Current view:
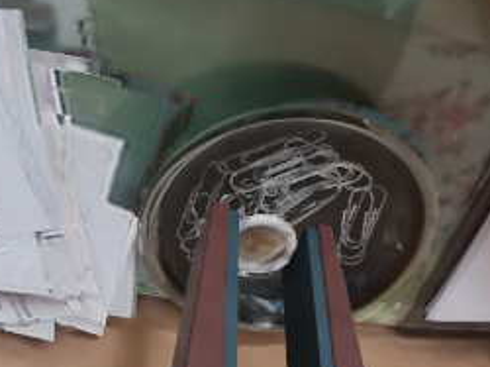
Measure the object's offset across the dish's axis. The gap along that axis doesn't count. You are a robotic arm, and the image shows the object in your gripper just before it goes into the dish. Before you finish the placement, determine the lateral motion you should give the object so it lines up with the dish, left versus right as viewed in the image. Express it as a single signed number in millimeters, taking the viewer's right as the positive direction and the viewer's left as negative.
+9 mm

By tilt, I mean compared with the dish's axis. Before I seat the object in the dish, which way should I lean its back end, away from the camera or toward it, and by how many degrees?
Away from the camera, by 4 degrees.

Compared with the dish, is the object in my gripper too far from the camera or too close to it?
It's too close to the camera.

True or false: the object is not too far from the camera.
True
